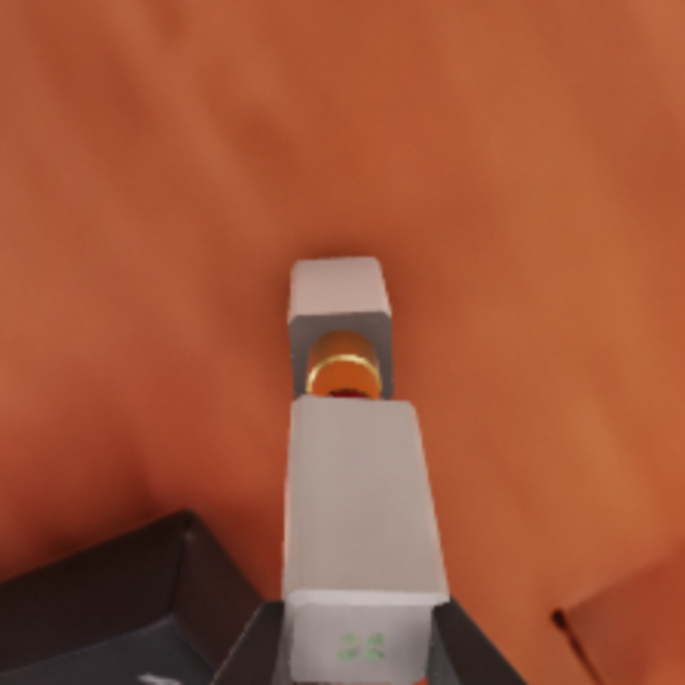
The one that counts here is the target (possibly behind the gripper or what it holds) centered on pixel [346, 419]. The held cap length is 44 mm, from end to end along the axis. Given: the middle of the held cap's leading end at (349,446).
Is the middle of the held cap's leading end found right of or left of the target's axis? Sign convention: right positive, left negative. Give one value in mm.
0

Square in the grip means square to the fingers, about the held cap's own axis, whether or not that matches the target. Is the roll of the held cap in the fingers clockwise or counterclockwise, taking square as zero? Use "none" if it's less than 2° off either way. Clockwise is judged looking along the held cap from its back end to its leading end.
Clockwise

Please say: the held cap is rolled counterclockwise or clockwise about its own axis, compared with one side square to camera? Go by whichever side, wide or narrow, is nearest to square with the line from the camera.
Clockwise

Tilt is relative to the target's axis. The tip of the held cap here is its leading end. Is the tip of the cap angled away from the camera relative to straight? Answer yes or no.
no

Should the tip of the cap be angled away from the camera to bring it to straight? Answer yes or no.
yes

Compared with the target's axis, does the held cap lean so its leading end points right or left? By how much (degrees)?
0°

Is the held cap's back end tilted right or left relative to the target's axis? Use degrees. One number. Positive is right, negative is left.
0

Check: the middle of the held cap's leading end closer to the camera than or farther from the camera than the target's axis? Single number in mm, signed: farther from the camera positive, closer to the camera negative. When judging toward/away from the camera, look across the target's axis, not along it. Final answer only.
2

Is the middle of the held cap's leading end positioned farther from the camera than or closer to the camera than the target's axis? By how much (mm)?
2 mm farther
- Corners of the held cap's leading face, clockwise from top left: (292,394), (417,401), (399,493), (285,487)
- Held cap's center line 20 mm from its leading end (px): (354,526)
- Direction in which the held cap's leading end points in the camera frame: [-0.02, -0.47, 0.88]
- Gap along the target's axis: 5 mm
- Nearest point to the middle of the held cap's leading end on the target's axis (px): (347,435)
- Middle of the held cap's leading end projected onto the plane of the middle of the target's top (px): (347,430)
